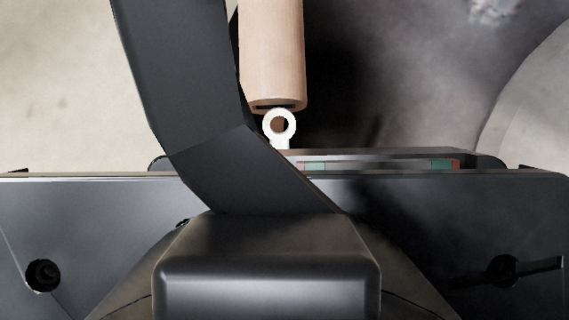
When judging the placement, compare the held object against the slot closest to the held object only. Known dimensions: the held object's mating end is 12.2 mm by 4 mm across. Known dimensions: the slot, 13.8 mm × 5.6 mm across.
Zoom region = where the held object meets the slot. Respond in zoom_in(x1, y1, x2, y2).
zoom_in(210, 70, 310, 170)
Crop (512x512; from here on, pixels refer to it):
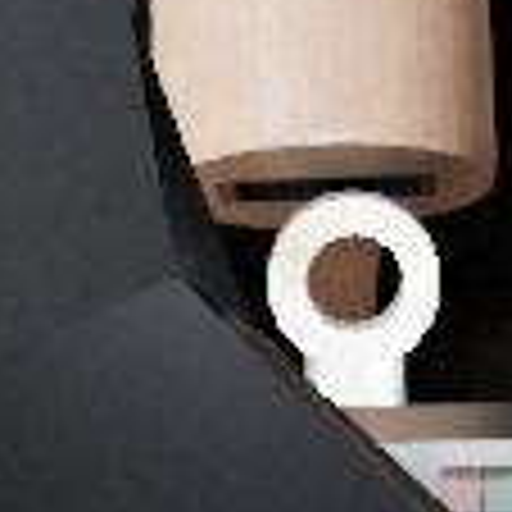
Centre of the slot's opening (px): [327, 189]
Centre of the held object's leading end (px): [352, 193]
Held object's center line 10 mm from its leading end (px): [354, 331]
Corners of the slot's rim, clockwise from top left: [231, 183], [420, 175], [420, 194], [236, 202]
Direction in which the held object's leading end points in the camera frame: [-0.02, -0.97, -0.24]
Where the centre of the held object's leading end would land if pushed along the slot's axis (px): [351, 169]
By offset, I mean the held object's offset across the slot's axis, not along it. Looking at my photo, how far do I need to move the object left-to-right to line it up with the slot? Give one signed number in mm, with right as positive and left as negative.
-1.8 mm
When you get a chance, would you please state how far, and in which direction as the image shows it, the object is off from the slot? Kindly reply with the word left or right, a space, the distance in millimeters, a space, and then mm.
right 1.8 mm
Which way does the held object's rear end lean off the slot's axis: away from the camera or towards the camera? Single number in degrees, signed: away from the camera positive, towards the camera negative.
21
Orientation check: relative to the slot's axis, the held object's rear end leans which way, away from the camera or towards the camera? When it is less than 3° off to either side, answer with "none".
Away
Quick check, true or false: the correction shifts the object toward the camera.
False
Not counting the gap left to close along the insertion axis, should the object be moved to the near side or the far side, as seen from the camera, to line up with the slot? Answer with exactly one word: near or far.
far
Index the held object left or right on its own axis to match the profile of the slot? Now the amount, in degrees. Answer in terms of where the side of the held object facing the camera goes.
Left, 2°
